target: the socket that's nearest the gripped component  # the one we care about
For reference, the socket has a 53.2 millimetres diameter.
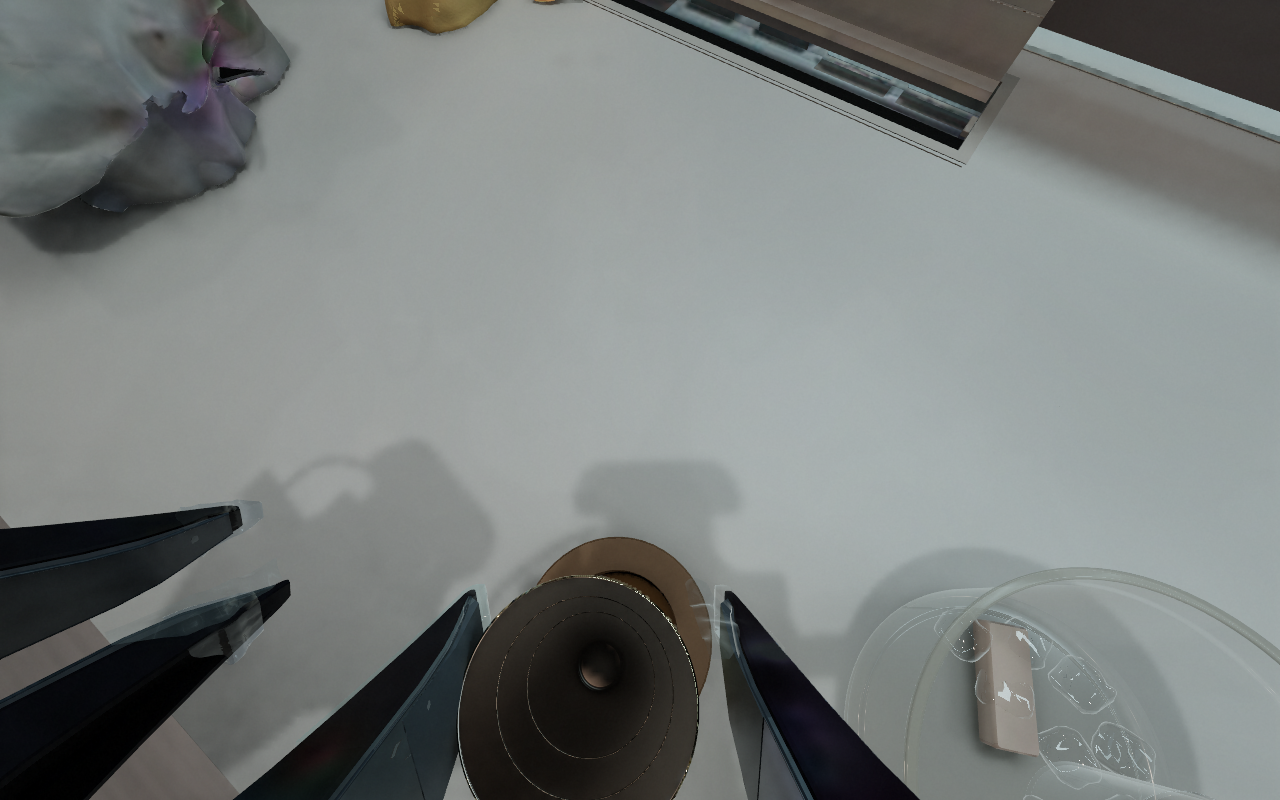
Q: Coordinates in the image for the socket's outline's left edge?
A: [553, 636]
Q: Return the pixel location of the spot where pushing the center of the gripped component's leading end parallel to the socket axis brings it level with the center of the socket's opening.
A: [616, 638]
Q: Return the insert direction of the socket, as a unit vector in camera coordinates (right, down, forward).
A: [0.02, 0.37, 0.93]
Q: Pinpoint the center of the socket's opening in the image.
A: [615, 636]
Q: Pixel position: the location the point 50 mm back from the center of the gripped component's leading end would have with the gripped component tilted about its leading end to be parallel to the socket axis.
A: [606, 653]
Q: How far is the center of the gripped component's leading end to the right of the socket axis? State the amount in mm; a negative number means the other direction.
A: 0.3
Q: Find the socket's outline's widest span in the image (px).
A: 139 px
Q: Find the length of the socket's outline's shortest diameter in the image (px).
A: 124 px
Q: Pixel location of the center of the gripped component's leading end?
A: [616, 638]
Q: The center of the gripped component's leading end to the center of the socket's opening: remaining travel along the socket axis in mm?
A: Hard to tell from nearly end-on: probably 0 to 20 mm. A look from the side would settle it.
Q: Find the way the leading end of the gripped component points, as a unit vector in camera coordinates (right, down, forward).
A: [0.01, 0.37, 0.93]
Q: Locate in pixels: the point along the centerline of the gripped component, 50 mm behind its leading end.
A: [607, 653]
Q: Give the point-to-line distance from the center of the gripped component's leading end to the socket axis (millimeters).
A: 0.9 mm
